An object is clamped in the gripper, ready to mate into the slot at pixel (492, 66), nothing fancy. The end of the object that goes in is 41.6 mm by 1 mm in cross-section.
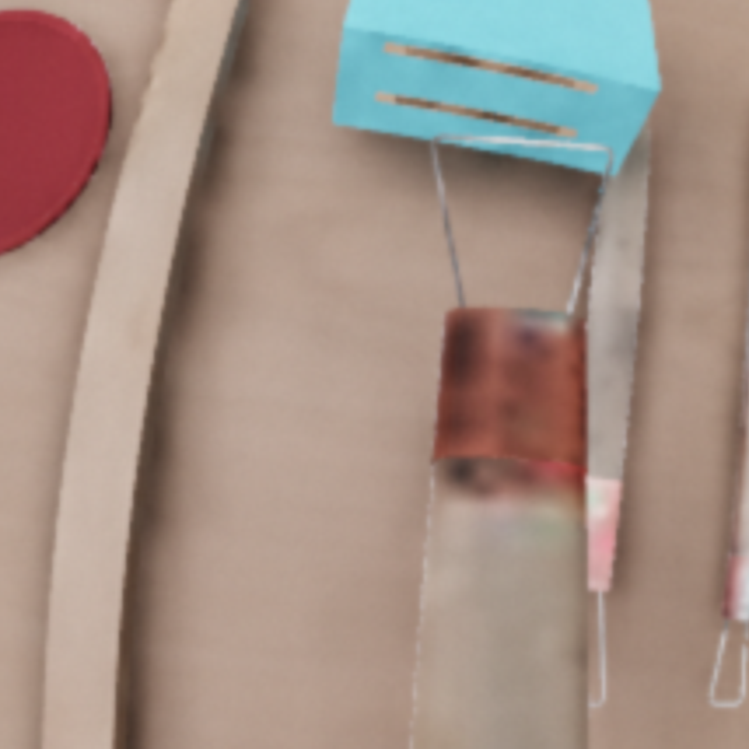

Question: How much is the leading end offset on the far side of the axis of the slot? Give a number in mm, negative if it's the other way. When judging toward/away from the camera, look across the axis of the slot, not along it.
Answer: 2.2

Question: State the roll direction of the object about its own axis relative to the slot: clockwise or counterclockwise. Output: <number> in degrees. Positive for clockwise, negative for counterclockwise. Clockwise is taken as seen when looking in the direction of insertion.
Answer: -10

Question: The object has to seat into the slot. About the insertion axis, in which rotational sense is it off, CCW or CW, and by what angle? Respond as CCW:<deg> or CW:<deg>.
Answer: CCW:10

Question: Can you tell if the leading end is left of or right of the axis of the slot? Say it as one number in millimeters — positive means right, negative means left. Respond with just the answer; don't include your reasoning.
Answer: 8.2

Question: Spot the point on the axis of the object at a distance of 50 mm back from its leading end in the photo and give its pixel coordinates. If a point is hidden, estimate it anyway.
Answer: [516, 326]

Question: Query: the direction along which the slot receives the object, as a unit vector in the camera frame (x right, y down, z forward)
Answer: [0.04, -0.89, 0.46]

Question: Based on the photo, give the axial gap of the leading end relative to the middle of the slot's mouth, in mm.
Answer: 23.0 mm

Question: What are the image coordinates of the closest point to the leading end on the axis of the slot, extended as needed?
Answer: [487, 131]

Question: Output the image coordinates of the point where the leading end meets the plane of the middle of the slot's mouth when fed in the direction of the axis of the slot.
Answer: [525, 74]
